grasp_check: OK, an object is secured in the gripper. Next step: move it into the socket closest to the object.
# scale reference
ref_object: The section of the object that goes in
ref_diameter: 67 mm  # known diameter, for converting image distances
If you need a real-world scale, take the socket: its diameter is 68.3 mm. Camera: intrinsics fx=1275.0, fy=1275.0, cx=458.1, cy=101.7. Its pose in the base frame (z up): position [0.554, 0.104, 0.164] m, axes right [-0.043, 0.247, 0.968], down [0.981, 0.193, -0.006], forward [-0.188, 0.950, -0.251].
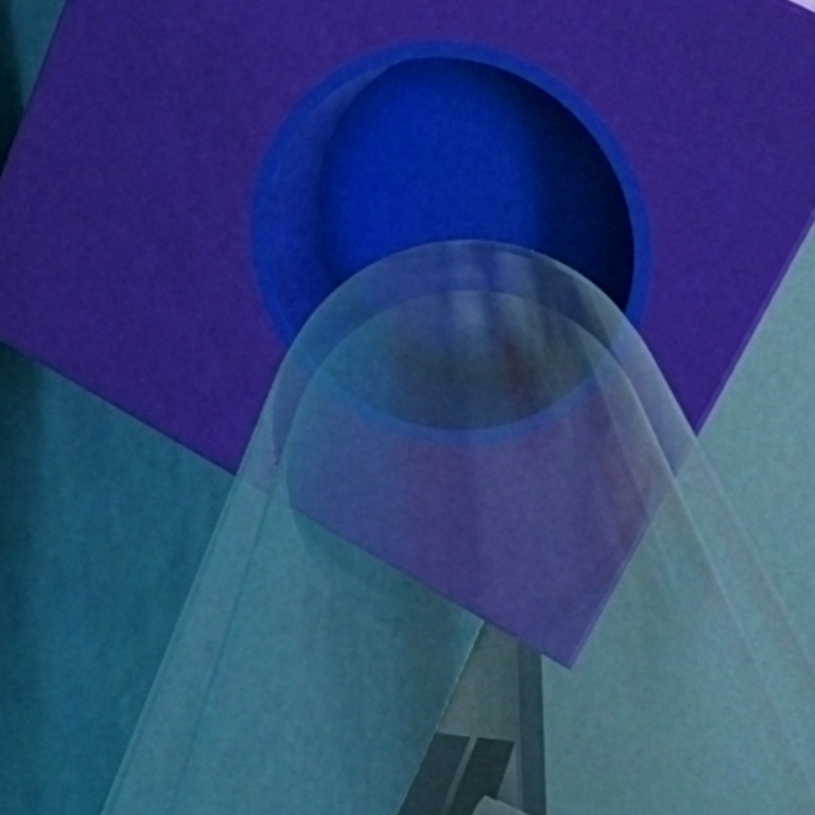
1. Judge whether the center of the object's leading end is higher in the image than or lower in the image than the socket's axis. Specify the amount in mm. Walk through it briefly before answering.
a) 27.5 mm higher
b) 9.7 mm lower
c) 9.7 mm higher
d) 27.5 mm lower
Leading end at (467, 430), socket at (442, 247)
Gap along the axis ≈ 15.2 mm
Pushed straight in, it lands at (487, 398)
Its miss has a component of 147.6 px toward the bottom of the picture
Scale that way ≈ 5.37 px/mm
Offset = 147.6 / 5.37 = 27.5 mm
Answer: d
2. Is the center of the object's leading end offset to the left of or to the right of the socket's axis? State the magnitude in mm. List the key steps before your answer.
Leading end at (467, 430), socket at (442, 247)
Gap along the axis ≈ 15.2 mm
Pushed straight in, it lands at (487, 398)
Its miss has a component of 45.1 px right
Scale that way ≈ 5.41 px/mm
Offset = 45.1 / 5.41 = 8.3 mm
Answer: 8.3 mm right
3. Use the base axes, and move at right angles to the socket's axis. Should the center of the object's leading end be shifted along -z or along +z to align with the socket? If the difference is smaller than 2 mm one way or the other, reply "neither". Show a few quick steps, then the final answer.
Move right ≈ -8.3 mm, along [0.04, 0.01, 1.00]
Move toward the bottom of the picture ≈ -27.5 mm, along [0.95, 0.32, -0.04]
z: -8.3 × 1.0 + -27.5 × -0.04 = -7.2 mm
Answer: -z
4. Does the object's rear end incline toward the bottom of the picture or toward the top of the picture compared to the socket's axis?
Up
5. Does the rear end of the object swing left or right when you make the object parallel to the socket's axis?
Left
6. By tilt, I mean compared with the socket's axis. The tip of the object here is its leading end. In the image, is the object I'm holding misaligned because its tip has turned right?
No
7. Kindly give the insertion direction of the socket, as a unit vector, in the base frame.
[-0.32, 0.95, 0.00]
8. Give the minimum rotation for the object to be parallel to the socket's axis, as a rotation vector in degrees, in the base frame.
[14, 5, 1]
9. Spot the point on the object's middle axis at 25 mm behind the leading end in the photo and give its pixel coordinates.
(470, 491)
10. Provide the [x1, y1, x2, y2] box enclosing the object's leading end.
[271, 239, 662, 616]
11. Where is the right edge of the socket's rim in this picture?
(634, 259)
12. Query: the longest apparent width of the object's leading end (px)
391
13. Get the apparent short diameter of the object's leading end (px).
375
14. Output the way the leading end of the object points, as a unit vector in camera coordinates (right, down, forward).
[-0.01, -0.11, 0.99]
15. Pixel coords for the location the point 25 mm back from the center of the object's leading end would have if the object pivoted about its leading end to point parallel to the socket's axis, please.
(427, 494)
